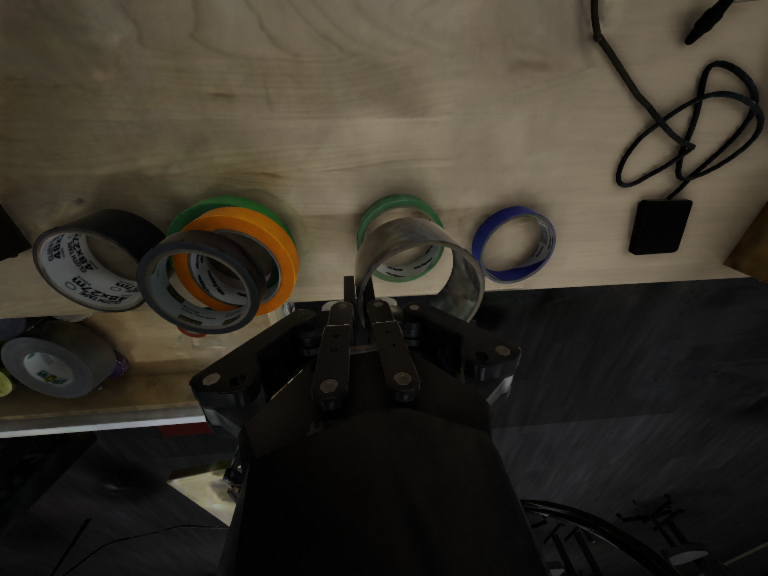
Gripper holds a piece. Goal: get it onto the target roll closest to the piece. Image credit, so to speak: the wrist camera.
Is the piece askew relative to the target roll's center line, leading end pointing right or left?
Left
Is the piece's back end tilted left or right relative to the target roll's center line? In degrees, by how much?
4 degrees right
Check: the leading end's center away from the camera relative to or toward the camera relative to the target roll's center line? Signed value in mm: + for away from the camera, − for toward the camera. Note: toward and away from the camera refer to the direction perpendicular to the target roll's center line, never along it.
-15.5
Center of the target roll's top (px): [401, 245]
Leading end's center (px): [405, 268]
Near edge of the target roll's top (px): [387, 202]
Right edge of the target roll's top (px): [444, 230]
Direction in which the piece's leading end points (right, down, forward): [-0.14, -0.49, 0.86]
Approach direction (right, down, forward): [-0.08, -0.53, 0.84]
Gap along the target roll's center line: 74.4 mm
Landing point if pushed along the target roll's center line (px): [394, 232]
